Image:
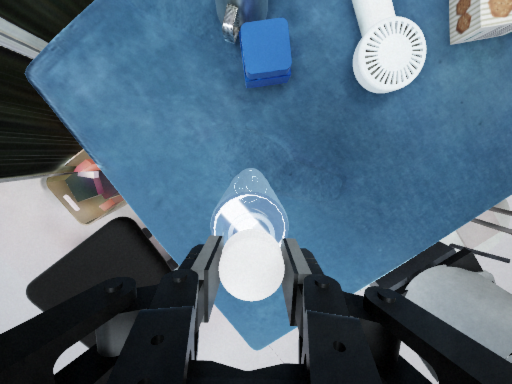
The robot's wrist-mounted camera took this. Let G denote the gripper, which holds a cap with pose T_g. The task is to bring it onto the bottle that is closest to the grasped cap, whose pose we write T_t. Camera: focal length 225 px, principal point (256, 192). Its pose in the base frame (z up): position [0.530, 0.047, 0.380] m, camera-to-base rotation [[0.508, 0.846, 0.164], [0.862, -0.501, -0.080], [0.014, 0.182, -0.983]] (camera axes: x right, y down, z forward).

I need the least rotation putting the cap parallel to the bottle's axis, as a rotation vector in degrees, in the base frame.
[3, 4, 0]

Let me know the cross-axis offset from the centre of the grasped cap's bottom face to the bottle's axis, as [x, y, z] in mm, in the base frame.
[-0.2, -0.3, 0.0]

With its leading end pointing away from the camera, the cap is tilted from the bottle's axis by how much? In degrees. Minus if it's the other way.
+5

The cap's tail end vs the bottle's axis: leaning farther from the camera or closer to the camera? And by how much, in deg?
5° closer

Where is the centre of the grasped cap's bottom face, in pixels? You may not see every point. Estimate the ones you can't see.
(251, 258)

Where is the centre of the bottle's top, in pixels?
(251, 236)

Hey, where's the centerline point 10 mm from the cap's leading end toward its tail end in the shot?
(251, 266)

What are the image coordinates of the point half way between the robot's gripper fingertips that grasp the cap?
(251, 259)

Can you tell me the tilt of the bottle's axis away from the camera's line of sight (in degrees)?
22

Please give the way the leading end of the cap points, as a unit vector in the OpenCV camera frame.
[-0.02, -0.10, 1.00]

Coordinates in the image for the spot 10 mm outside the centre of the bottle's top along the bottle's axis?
(251, 242)

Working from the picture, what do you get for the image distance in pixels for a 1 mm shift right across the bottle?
1.5

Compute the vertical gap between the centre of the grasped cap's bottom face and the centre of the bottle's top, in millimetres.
31

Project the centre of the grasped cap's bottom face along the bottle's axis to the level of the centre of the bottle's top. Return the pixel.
(251, 236)

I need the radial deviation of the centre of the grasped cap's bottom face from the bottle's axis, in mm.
0
